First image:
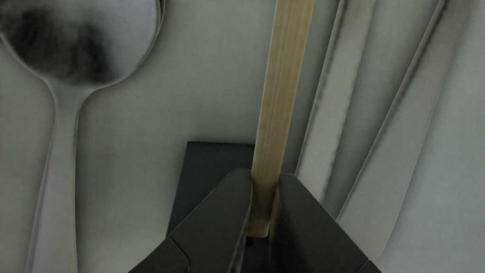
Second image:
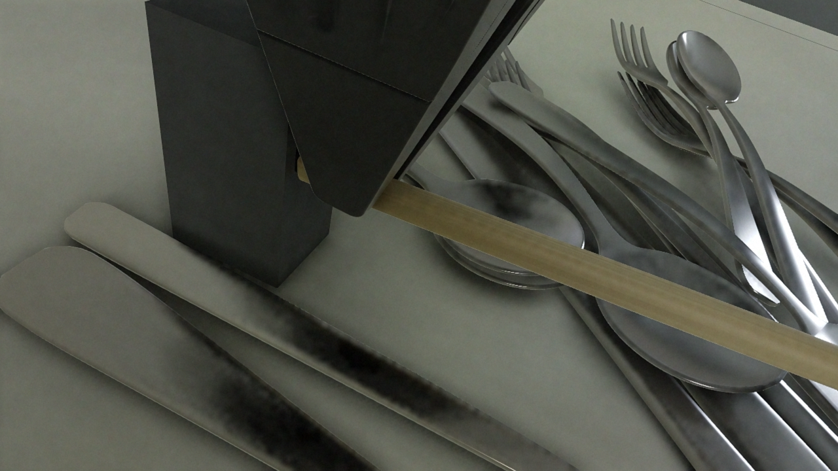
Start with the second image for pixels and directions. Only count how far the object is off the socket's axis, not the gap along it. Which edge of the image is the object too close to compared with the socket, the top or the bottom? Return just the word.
bottom

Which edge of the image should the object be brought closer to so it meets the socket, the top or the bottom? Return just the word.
top

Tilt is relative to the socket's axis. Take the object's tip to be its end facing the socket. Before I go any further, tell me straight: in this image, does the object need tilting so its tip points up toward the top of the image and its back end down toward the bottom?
Yes

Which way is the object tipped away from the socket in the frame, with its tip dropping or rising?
dropping

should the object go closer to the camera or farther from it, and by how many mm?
farther from the camera, 3.2 mm

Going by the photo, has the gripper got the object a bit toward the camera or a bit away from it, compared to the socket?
A bit toward the camera, 3.2 mm.

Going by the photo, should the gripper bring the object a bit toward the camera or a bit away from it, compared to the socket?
A bit away from the camera, 3.2 mm.

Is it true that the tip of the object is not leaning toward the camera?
Yes

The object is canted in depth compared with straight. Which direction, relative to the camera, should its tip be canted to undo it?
Toward the camera

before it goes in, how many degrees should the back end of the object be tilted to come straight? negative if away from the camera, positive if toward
-7°
